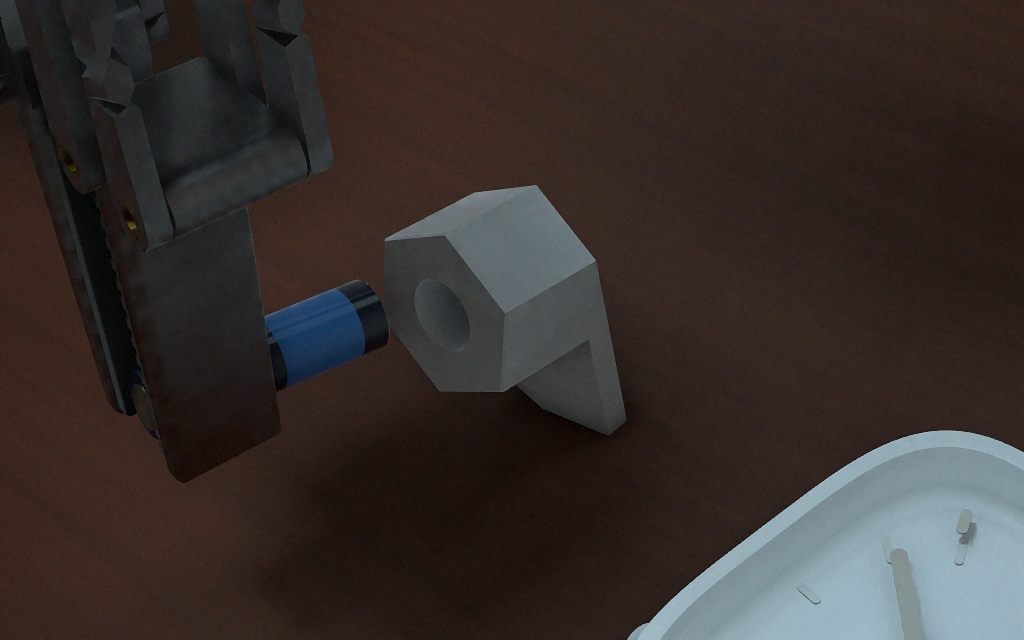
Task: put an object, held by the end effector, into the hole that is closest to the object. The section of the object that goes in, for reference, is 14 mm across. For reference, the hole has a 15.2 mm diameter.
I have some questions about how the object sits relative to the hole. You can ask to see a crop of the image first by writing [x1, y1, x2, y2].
[270, 170, 570, 470]
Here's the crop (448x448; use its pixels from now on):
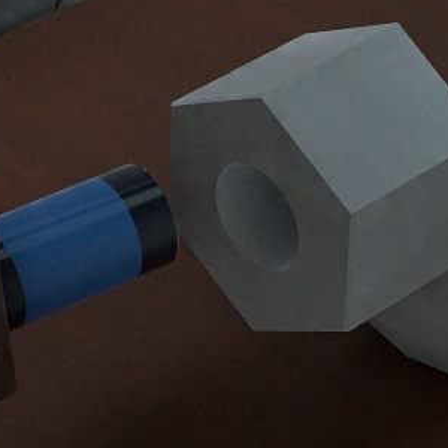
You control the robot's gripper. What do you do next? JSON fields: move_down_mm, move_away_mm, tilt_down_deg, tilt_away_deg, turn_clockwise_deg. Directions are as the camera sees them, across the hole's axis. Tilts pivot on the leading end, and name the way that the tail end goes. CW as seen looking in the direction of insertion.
{"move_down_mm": 7.0, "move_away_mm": -6.7, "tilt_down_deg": 6, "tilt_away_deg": -8, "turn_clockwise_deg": 0}
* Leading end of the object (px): (160, 209)
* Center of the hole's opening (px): (256, 217)
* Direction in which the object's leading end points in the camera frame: [0.80, -0.35, 0.48]
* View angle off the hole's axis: 55 degrees
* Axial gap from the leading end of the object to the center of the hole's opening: 8 mm
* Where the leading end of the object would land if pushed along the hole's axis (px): (204, 185)
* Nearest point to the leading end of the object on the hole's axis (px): (212, 242)
